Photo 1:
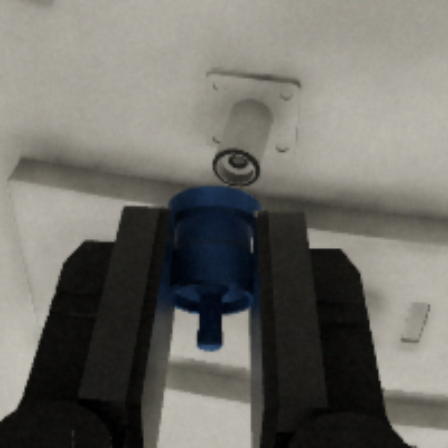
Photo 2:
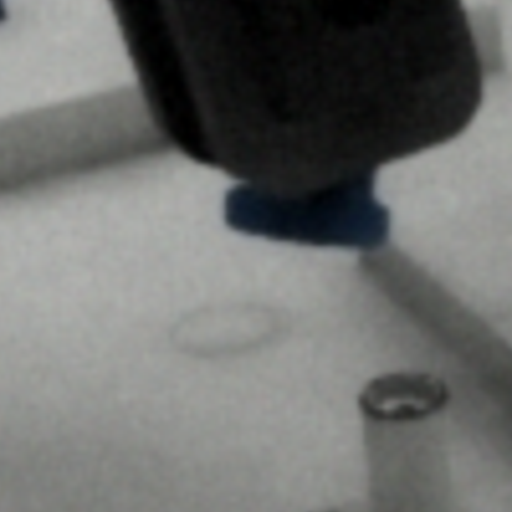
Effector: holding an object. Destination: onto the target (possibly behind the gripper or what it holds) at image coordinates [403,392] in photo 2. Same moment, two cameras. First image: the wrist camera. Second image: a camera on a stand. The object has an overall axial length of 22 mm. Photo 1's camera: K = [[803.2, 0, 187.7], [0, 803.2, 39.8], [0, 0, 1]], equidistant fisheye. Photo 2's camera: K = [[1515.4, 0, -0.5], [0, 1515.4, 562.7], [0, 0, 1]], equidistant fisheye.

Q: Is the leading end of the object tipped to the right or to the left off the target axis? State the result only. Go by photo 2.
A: left

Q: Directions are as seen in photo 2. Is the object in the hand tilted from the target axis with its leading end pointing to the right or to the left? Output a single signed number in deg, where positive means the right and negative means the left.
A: -14

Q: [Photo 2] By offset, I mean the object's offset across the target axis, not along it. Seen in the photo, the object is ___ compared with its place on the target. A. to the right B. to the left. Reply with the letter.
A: B

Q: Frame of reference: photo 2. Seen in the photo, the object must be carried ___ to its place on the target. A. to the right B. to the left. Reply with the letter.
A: A

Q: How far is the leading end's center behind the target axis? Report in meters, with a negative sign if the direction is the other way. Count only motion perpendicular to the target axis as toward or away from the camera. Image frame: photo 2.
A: -0.002

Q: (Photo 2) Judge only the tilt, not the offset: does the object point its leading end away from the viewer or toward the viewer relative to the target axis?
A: toward

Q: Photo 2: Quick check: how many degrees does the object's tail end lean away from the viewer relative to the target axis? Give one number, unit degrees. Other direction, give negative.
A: +16
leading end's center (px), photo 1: (214, 207)
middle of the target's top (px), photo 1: (235, 169)
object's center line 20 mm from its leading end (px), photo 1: (209, 332)
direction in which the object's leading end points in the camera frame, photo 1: [0.05, -0.76, 0.64]
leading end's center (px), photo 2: (305, 234)
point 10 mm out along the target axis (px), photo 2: (393, 295)
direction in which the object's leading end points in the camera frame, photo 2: [-0.07, 0.93, 0.35]
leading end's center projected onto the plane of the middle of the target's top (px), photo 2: (328, 413)
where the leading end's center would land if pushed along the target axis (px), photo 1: (237, 135)
